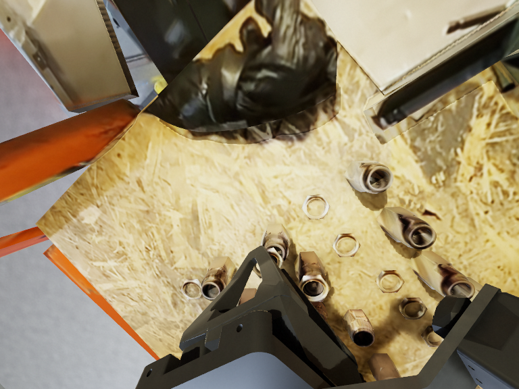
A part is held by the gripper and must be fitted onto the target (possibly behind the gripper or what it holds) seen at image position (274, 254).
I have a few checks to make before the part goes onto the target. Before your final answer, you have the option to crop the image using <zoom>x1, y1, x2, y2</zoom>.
<zoom>230, 210, 330, 310</zoom>
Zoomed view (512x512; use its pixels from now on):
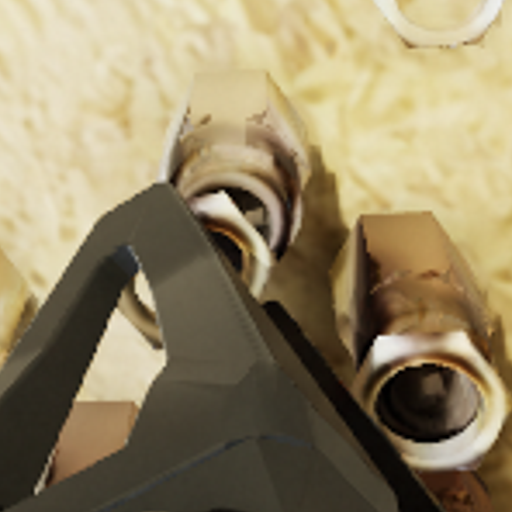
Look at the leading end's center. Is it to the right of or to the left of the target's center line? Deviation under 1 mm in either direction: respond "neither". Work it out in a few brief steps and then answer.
Leading end at (188, 266), target at (231, 226)
Gap along the axis ≈ 9.2 mm
Pushed straight on, it lands at (191, 238)
Its miss has a component of 39.2 px to the left
Scale that way ≈ 5.72 px/mm
Offset = 39.2 / 5.72 = 6.9 mm
Final answer: left
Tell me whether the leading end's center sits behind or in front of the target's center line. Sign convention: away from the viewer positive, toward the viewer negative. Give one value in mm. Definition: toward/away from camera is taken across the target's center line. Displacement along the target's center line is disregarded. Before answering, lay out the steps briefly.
Leading end at (188, 266), target at (231, 226)
Gap along the axis ≈ 9.2 mm
Pushed straight on, it lands at (191, 238)
Its miss has a component of 16.9 px away from the viewer
Scale that way ≈ 5.21 px/mm
Offset = 16.9 / 5.21 = 3.2 mm
Final answer: 3.2
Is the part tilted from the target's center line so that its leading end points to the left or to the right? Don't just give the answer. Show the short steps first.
Leading end at (188, 266)
10 mm back along its center line: (202, 302)
If it were straight, that would be at (184, 300)
The difference has a component of 17.9 px to the right
At about 6.34 px/mm, that's 17.9 / 6.34 = 2.8 mm
Its back end leans asin(2.8 / 10) = 16° that way, so its leading end points to the left
Final answer: left
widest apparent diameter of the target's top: 122 px
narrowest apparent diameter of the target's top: 110 px
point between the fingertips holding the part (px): (193, 263)
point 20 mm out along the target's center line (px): (229, 289)
